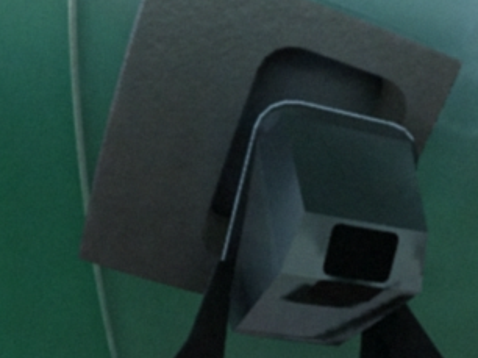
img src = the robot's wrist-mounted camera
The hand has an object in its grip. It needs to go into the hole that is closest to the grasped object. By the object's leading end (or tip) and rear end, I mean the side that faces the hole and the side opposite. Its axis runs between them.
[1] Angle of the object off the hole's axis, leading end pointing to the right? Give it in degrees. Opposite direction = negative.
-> +1.3
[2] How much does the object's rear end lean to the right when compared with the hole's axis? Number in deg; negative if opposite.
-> -1.3
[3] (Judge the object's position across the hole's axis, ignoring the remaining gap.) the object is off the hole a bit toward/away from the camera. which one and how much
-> away, 11 mm
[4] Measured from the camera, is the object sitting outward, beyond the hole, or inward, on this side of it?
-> Outward
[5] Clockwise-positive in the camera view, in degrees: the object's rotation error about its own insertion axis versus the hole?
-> -5.8°
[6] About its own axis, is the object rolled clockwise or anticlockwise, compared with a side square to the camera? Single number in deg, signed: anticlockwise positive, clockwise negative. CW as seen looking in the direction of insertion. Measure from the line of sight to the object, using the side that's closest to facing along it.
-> -24.9
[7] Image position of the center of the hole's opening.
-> (300, 175)
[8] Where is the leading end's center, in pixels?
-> (310, 224)
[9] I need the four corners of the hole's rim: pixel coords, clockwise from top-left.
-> (269, 36), (417, 90), (326, 285), (194, 252)
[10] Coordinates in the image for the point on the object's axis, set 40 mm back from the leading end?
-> (329, 320)
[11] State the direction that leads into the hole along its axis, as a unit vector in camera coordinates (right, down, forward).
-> [-0.14, -0.35, 0.93]
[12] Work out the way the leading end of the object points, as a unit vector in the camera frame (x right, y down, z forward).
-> [-0.12, -0.37, 0.92]
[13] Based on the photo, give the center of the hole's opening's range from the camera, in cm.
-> 15.3 cm
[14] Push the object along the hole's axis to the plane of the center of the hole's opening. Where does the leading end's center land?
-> (305, 206)
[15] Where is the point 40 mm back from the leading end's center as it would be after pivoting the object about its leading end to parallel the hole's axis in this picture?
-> (332, 316)
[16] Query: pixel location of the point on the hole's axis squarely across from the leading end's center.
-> (304, 192)
